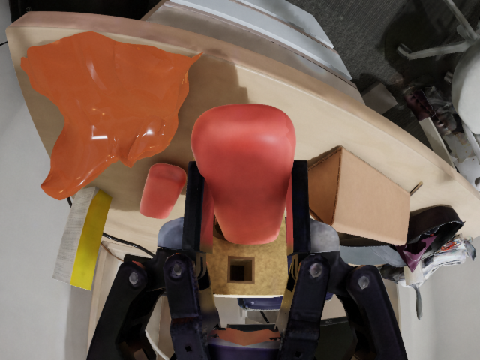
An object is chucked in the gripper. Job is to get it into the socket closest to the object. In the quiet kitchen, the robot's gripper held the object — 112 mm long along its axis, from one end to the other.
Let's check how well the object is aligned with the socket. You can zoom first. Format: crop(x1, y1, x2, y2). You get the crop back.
crop(190, 90, 420, 320)
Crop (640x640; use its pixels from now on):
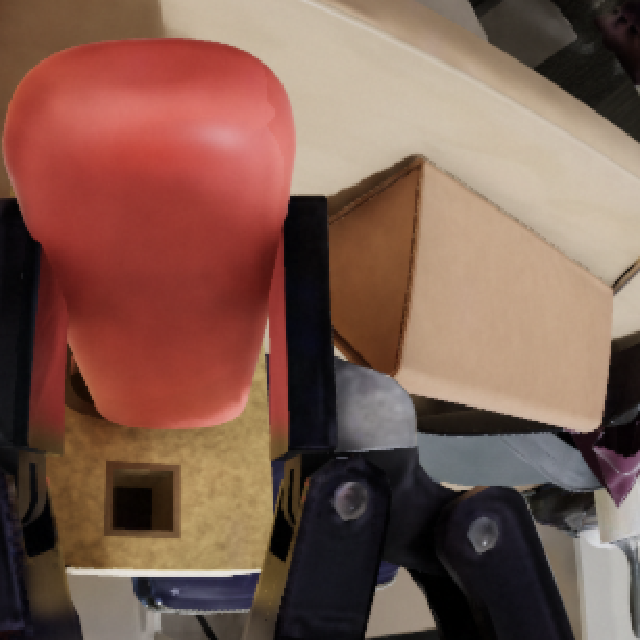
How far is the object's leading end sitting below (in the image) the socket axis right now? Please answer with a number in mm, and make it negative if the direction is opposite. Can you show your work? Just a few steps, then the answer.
Leading end at (170,388), socket at (145,375)
Gap along the axis ≈ 6.6 mm
Pushed straight in, it lands at (165,396)
Its miss has a component of 20.2 px toward the bottom of the picture
Scale that way ≈ 3.42 px/mm
Offset = 20.2 / 3.42 = 5.9 mm
Answer: 5.9
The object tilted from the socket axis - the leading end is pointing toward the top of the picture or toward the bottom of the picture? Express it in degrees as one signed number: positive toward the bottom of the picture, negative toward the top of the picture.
1
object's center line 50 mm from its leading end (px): (163,305)
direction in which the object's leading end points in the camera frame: [0.07, 0.52, 0.85]
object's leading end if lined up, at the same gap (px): (150,366)
